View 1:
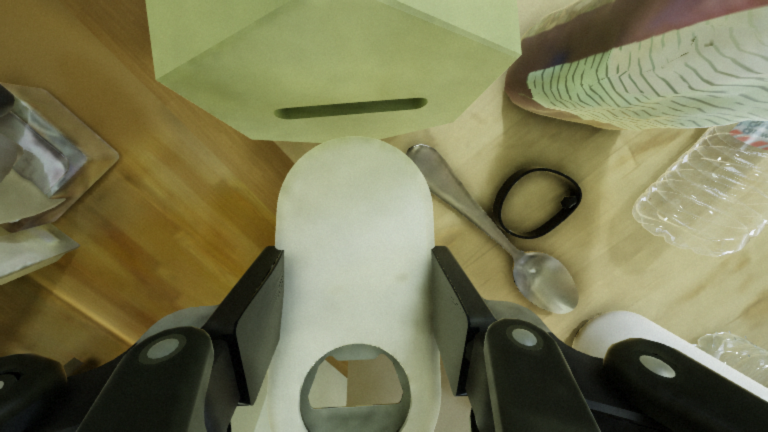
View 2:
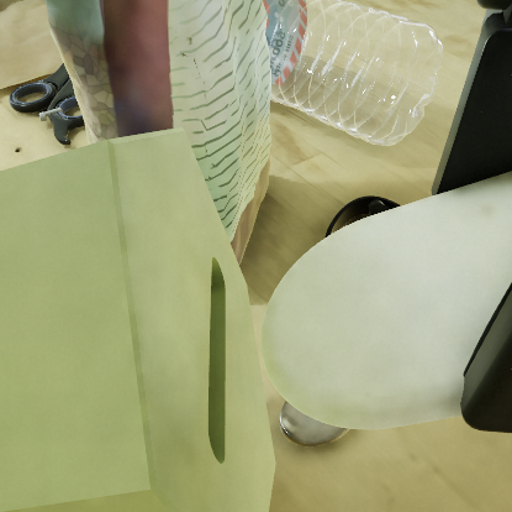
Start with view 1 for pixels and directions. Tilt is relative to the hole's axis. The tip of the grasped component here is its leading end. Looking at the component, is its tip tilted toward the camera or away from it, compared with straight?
away

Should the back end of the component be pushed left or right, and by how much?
Right, 6°

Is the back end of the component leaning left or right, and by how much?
Left, 6°

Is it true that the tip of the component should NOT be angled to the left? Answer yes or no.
no
